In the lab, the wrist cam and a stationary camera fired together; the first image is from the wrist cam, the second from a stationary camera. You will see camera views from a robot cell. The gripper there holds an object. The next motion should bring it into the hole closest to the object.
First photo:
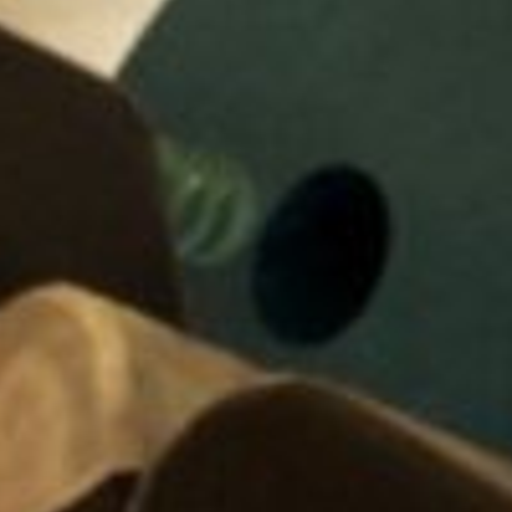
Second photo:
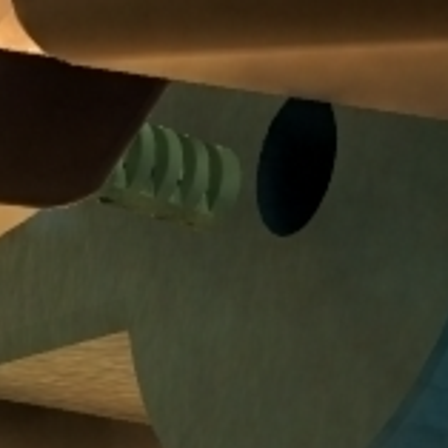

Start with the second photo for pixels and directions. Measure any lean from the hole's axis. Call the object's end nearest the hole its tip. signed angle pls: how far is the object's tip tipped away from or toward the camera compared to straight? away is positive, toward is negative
+6°
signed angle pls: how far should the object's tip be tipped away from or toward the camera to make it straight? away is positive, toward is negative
-6°
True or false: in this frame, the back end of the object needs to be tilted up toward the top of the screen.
False
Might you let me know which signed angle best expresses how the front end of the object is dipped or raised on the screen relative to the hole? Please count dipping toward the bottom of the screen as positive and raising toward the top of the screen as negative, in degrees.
+4°
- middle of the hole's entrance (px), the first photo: (319, 255)
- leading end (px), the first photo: (216, 211)
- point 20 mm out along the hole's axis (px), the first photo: (28, 139)
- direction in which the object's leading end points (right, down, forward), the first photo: [0.79, 0.20, 0.58]
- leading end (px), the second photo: (215, 190)
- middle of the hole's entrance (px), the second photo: (295, 162)
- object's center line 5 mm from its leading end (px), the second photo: (154, 171)
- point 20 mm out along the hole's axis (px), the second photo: (26, 103)
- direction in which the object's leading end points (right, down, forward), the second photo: [0.85, 0.19, 0.50]
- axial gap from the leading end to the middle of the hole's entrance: 5.1 mm
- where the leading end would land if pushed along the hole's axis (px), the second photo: (281, 204)
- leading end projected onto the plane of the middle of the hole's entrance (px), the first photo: (285, 239)
